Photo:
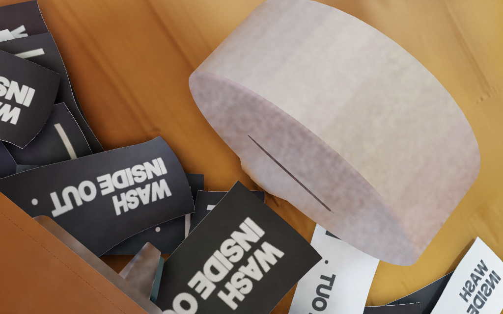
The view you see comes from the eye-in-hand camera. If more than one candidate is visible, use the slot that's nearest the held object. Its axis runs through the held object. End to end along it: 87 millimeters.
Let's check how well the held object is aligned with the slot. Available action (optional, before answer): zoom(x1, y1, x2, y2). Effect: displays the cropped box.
zoom(160, 54, 420, 314)
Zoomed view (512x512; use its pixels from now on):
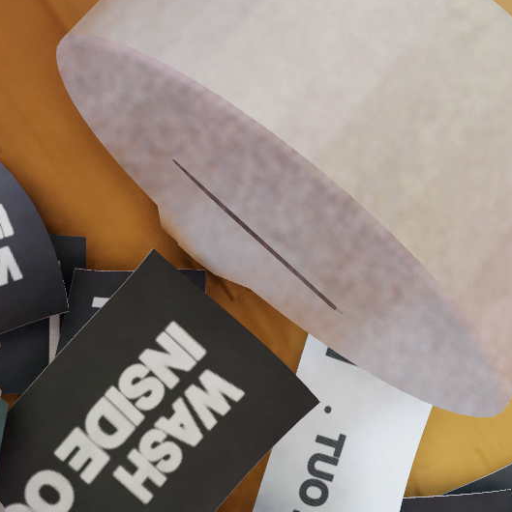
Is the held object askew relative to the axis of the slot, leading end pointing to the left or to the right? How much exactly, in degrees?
1° right
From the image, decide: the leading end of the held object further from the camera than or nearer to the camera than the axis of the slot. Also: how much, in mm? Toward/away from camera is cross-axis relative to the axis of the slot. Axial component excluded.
2 mm further
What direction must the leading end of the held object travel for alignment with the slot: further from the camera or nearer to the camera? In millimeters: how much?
2 mm nearer
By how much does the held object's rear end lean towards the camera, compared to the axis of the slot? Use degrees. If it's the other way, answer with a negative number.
-4
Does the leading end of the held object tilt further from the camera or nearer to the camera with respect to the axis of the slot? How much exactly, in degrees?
4° nearer
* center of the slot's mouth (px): [257, 238]
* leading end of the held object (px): [239, 321]
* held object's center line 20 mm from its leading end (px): [163, 409]
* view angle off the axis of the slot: 77°
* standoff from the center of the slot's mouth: 13 mm
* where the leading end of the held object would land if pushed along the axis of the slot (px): [286, 265]
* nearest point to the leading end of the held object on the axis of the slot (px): [210, 294]
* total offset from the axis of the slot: 7 mm
